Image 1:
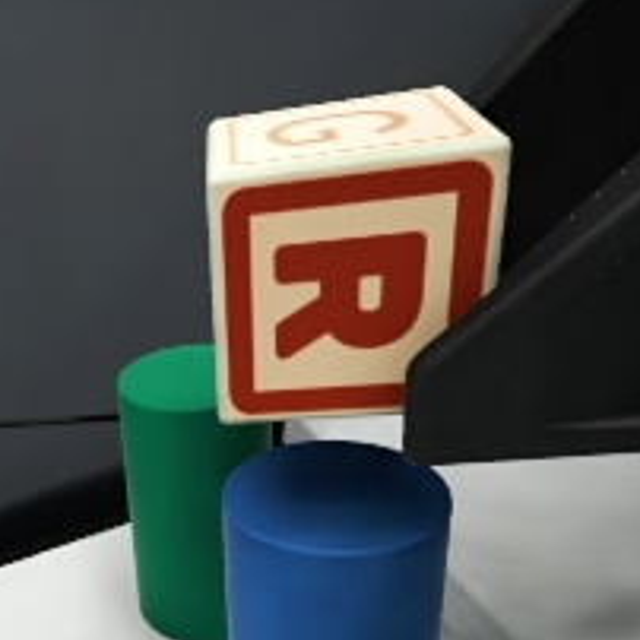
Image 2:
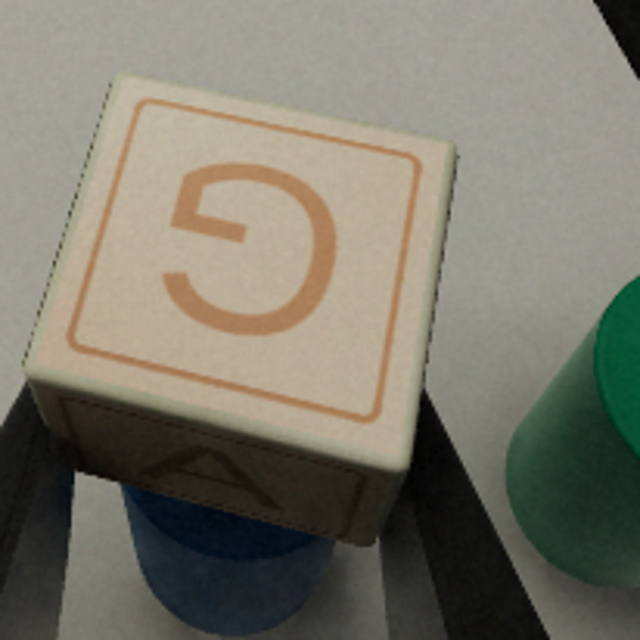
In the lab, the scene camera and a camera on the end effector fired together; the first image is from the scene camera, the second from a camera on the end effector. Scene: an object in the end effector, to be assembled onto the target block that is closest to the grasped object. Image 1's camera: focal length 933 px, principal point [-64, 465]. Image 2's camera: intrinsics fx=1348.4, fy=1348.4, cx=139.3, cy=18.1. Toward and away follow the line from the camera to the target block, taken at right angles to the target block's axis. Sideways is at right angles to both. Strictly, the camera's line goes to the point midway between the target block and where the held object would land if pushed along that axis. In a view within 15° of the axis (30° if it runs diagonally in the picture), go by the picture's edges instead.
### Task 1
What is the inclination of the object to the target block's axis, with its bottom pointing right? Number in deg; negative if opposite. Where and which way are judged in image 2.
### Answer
-1

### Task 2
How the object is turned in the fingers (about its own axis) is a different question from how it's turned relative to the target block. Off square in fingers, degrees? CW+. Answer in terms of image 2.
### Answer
+12°

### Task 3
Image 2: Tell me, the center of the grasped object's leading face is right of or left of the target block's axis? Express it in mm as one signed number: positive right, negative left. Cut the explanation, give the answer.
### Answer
-0.1
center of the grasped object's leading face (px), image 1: [332, 367]
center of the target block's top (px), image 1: [332, 489]
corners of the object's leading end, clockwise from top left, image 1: [217, 330], [433, 313], [487, 415], [218, 429]
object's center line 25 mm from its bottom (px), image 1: [335, 164]
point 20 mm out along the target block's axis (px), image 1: [335, 353]
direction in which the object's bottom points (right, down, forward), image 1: [0.19, 0.86, 0.47]
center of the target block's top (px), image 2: [240, 419]
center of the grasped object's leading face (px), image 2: [244, 366]
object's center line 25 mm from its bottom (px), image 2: [256, 270]
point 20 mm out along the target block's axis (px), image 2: [245, 363]
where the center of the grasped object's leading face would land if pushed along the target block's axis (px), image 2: [240, 416]
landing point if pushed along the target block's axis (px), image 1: [330, 490]
